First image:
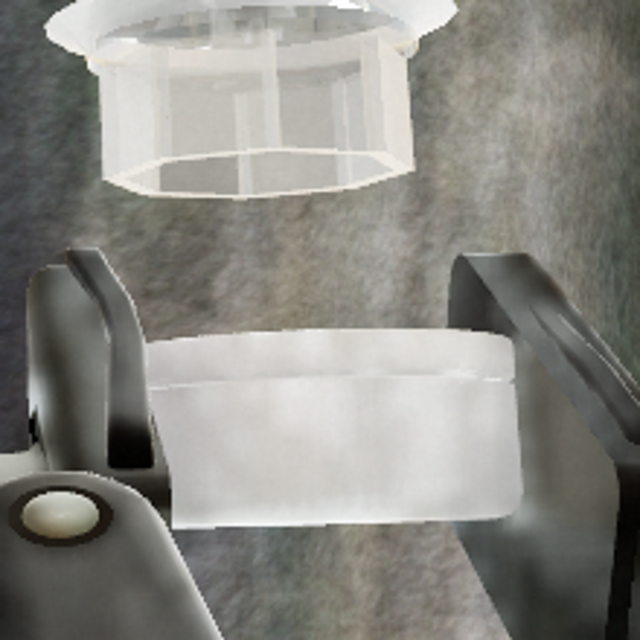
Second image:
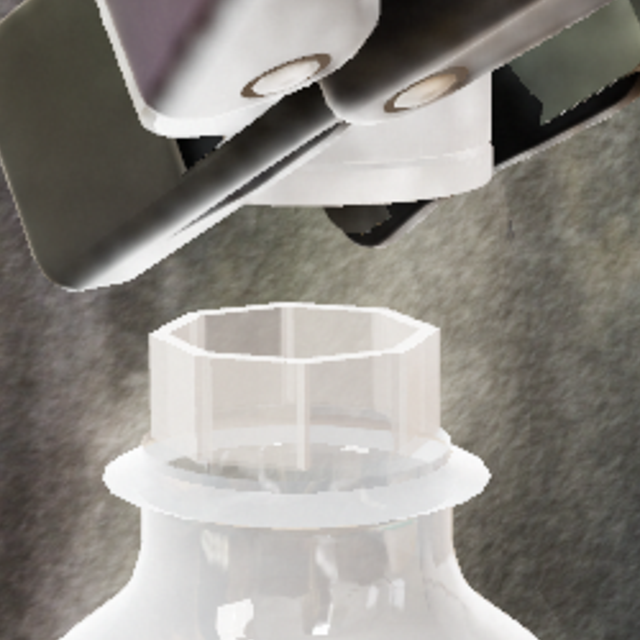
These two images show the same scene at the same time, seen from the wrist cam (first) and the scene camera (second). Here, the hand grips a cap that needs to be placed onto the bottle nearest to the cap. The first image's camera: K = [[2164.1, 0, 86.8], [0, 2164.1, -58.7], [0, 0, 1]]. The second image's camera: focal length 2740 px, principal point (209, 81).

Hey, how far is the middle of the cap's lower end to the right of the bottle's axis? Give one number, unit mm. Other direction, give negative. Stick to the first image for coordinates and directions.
2.9

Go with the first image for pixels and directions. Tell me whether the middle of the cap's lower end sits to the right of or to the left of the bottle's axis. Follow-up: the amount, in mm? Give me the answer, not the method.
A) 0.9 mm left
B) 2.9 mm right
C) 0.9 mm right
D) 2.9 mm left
B

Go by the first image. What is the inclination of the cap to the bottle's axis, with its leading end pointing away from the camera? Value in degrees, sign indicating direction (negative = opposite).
0

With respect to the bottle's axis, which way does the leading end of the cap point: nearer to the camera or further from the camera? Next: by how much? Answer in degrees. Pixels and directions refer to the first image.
0 degrees

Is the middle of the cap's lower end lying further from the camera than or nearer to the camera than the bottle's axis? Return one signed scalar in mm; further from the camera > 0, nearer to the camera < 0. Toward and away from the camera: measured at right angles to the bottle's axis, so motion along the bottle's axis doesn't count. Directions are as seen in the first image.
-3.6

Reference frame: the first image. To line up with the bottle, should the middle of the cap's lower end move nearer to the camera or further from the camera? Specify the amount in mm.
3.6 mm further

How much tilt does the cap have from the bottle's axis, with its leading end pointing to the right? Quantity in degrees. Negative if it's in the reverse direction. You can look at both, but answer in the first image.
1
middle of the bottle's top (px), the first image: (260, 175)
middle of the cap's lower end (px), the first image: (310, 347)
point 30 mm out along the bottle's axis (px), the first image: (284, 590)
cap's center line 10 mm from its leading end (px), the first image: (317, 490)
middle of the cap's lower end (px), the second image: (309, 177)
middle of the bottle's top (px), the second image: (293, 331)
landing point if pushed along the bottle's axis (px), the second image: (310, 342)
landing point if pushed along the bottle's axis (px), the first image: (298, 165)

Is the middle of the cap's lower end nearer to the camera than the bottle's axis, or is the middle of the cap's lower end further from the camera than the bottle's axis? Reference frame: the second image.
nearer

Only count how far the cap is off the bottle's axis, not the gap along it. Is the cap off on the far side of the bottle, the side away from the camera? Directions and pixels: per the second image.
No
